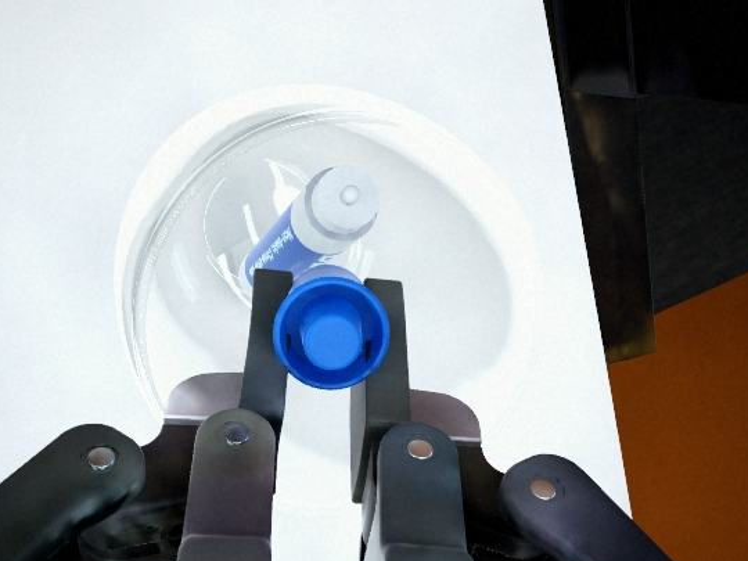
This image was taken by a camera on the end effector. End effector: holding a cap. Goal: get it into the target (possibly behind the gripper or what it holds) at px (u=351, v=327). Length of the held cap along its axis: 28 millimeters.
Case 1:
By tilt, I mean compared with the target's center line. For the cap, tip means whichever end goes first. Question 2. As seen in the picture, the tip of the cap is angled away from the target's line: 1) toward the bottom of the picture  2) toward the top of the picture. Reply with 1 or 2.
1
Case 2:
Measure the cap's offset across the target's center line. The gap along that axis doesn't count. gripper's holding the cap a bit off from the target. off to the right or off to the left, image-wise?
to the left
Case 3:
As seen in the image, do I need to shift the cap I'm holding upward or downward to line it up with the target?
downward
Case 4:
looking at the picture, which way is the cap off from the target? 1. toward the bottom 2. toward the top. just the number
2
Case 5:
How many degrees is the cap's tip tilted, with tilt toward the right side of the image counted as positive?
10°
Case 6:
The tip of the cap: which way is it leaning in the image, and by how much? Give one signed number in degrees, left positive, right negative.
-10°
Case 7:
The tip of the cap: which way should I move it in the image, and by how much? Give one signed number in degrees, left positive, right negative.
10°
